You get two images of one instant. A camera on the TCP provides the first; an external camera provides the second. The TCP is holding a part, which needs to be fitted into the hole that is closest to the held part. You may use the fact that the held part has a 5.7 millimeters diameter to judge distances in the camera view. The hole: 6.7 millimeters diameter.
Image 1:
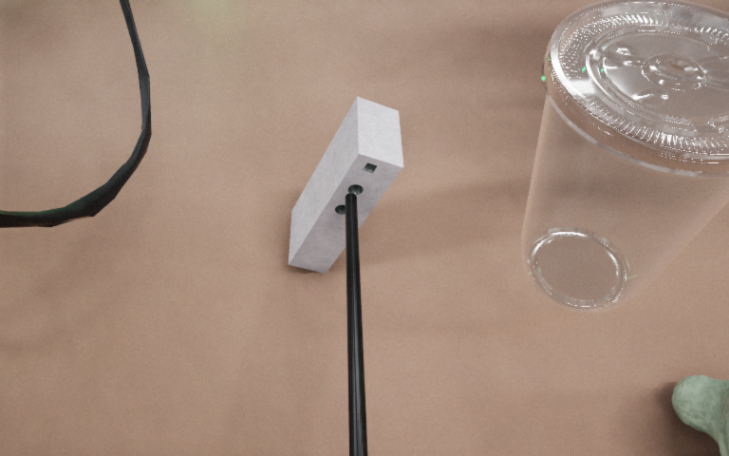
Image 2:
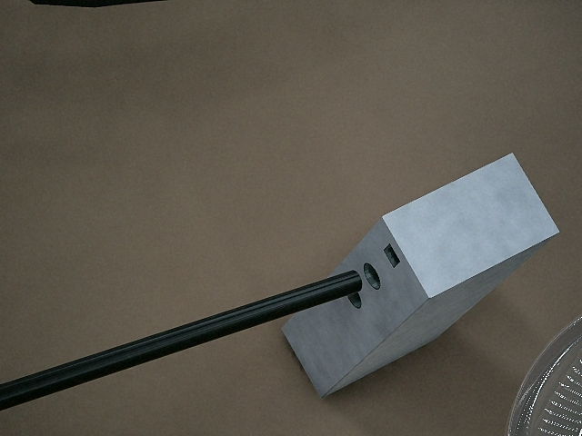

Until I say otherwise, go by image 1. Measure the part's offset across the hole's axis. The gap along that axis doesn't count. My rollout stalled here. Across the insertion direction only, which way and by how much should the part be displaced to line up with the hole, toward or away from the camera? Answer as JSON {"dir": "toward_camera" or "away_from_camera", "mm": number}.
{"dir": "toward_camera", "mm": 2.0}
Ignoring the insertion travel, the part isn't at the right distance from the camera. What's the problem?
It's too far from the camera.
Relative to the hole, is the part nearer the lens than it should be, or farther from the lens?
Farther
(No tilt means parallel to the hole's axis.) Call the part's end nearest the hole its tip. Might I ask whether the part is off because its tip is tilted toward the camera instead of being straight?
No
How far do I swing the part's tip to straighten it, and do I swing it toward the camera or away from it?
13°, toward the camera
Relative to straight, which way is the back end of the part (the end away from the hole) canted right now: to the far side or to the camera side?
Camera side
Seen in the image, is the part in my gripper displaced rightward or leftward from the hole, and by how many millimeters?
Leftward, 2.3 mm
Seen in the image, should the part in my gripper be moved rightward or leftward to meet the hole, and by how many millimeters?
Rightward, 2.3 mm
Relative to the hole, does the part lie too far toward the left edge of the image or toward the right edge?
It lies too far toward the left edge.
